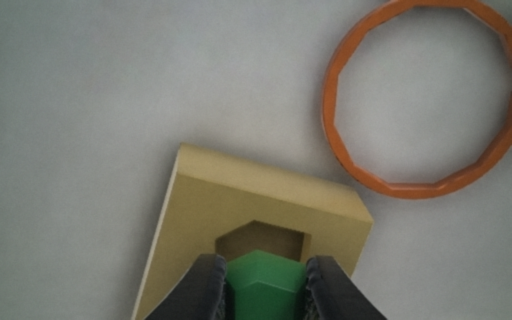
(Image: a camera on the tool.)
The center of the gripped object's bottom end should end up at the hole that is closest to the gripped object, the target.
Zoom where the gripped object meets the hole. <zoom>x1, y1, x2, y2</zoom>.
<zoom>150, 120, 350, 320</zoom>
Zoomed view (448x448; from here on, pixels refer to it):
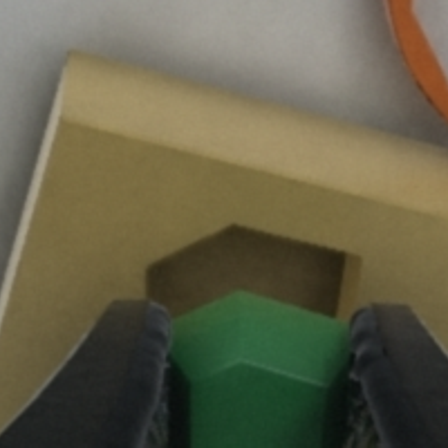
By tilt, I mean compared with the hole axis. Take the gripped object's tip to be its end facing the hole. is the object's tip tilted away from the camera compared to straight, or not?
yes
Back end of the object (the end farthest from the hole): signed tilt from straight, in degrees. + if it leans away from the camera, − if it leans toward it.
-10°
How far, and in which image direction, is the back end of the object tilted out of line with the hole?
4° to the left
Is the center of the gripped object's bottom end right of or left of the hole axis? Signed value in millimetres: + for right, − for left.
-0.1
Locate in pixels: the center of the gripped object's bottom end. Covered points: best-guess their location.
(254, 360)
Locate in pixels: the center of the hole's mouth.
(247, 317)
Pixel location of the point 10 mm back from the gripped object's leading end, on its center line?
(254, 403)
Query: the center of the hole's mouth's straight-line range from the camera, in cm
13.8 cm
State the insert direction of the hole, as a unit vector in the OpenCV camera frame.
[-0.08, -0.34, 0.94]
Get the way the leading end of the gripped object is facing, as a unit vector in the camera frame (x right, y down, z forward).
[0.01, -0.18, 0.98]
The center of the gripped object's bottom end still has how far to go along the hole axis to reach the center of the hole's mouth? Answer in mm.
7.9 mm
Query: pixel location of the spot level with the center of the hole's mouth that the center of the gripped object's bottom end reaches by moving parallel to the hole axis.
(247, 319)
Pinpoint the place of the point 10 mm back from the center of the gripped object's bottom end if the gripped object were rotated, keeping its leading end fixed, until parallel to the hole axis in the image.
(264, 418)
